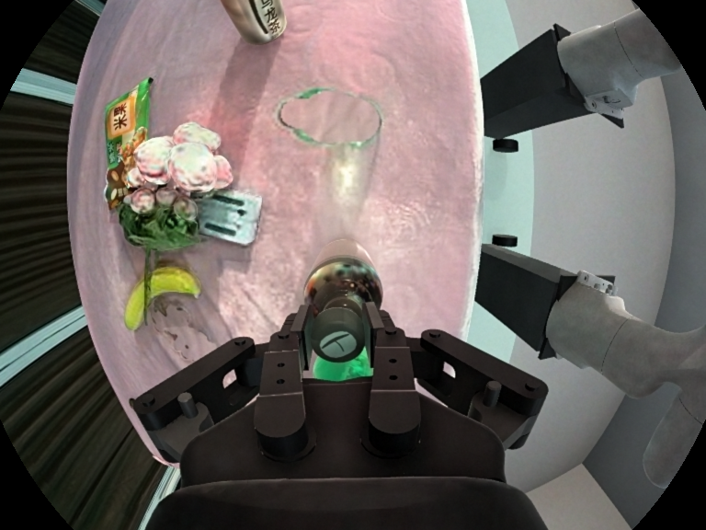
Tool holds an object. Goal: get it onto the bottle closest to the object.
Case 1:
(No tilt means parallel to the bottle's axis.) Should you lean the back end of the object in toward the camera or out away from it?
toward

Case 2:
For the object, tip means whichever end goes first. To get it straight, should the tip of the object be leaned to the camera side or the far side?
Lean it 9° to the far side.

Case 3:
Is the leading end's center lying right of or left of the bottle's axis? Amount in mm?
Left, 3.0 mm

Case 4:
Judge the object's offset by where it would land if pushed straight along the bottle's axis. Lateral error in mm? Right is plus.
-3.0 mm

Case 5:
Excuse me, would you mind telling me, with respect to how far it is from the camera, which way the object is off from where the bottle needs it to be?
Too near the camera

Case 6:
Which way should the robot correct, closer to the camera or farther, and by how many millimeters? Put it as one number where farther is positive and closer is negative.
+3.0 mm

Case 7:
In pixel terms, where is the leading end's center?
(338, 327)

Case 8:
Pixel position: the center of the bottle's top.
(342, 322)

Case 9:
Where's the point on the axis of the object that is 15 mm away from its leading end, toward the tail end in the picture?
(338, 344)

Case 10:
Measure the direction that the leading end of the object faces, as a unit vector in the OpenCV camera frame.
[-0.06, -0.38, 0.92]
